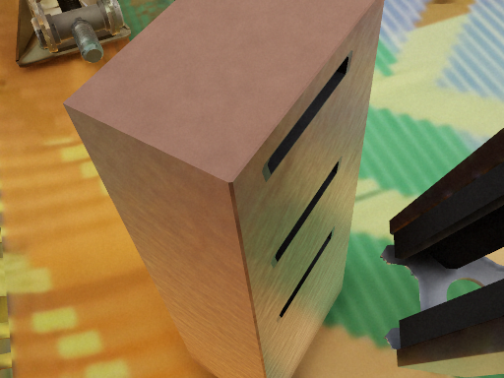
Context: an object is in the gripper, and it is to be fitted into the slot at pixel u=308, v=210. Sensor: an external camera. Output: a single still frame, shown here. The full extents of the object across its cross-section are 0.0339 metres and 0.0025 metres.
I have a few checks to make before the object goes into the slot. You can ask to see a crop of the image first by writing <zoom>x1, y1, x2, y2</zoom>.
<zoom>210, 80, 480, 350</zoom>
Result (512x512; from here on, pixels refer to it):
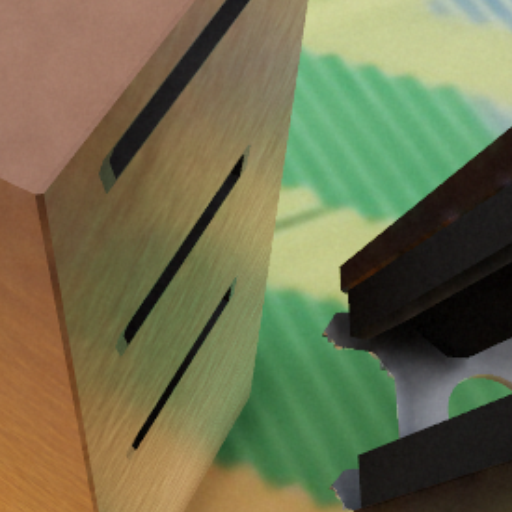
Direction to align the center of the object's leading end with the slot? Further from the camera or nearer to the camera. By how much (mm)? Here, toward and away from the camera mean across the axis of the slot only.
nearer, 12 mm
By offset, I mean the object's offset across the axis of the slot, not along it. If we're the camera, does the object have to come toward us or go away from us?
toward us
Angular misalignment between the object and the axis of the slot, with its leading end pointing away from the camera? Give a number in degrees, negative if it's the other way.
-19
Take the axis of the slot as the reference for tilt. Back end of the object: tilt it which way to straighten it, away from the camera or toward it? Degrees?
Toward the camera, 19°
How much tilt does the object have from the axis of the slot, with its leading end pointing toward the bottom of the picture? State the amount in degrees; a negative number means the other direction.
22
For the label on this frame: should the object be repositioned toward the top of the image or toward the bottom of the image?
Top
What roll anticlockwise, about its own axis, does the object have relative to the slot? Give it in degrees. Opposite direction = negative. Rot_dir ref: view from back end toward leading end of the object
5
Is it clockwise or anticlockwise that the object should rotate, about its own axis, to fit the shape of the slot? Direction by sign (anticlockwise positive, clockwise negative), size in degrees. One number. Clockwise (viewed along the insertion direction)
-5
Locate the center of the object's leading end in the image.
x=326, y=406
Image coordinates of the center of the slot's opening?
x=187, y=246
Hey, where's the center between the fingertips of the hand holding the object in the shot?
x=419, y=402
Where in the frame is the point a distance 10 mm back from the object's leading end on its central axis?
x=392, y=411
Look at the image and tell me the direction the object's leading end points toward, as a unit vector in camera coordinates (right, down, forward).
[-1.00, -0.07, 0.02]
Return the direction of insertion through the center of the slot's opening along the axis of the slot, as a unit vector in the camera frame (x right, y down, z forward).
[-0.84, -0.40, 0.36]
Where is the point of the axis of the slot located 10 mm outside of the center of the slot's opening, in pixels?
x=247, y=274
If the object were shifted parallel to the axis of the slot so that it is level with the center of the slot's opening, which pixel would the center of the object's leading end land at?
x=169, y=327
